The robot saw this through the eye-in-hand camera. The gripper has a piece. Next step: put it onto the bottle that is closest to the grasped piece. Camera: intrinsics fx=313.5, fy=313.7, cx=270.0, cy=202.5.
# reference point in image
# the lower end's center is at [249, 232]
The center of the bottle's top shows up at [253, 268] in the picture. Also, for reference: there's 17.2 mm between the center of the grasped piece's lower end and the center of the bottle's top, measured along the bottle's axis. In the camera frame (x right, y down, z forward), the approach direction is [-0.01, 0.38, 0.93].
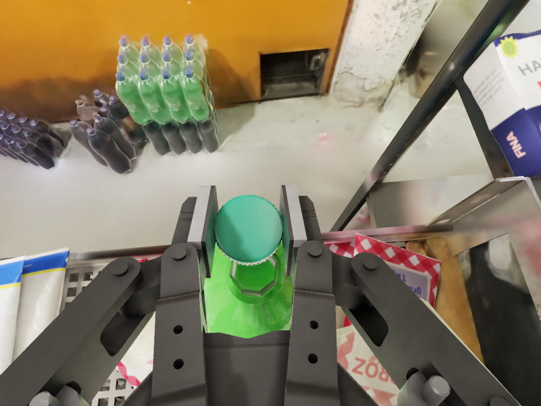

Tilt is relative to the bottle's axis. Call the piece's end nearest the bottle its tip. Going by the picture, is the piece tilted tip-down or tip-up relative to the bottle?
tip-up
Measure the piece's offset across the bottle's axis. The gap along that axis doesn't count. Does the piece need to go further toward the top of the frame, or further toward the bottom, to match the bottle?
Further toward the bottom
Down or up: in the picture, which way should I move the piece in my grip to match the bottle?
down
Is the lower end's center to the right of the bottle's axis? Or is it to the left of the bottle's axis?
left
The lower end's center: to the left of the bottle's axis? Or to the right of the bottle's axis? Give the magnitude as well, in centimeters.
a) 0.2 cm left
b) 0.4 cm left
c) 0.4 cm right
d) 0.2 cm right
a
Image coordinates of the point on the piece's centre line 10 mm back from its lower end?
[248, 229]
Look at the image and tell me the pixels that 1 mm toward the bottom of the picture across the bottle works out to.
1.9
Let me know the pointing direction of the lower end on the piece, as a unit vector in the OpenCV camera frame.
[-0.05, 0.23, 0.97]
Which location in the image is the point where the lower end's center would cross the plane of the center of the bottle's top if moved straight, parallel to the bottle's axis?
[250, 242]
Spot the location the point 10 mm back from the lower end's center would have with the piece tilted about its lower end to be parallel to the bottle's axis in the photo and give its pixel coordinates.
[247, 226]
